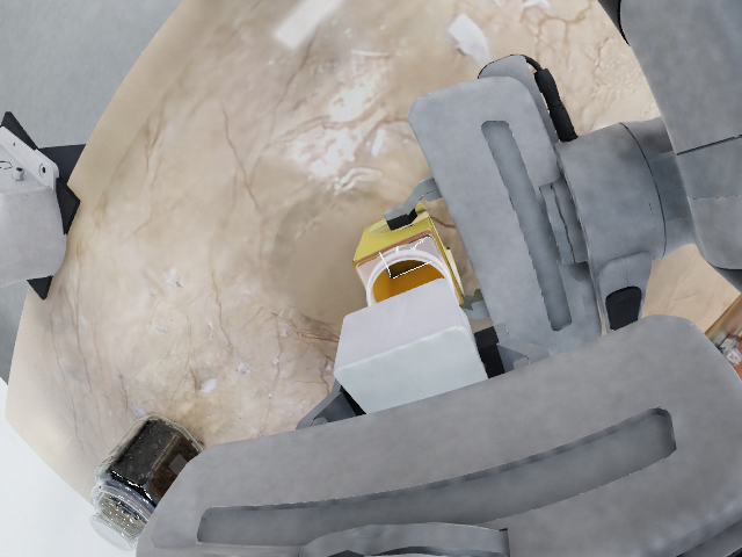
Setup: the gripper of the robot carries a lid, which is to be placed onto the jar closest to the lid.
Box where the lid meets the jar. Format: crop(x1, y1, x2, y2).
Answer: crop(270, 200, 520, 450)
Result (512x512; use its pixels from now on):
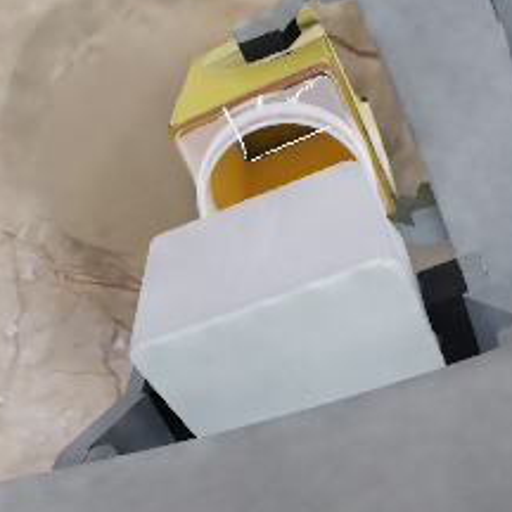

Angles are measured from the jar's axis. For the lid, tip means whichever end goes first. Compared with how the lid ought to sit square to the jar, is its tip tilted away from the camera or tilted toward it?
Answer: Toward it

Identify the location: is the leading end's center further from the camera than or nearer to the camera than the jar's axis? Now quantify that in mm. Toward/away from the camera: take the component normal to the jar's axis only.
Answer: Further, 4.6 mm

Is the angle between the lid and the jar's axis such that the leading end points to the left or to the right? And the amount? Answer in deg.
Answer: Left, 1.6°

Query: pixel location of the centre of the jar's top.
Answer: (287, 203)

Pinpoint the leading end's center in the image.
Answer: (293, 277)

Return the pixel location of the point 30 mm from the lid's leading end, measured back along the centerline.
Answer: (306, 375)

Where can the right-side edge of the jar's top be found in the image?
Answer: (375, 194)

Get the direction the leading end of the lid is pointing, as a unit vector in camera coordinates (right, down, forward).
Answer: [0.00, -0.56, 0.83]

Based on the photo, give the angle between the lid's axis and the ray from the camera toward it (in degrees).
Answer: 42.9°

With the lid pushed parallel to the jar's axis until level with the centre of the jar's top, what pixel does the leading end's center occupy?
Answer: (287, 219)
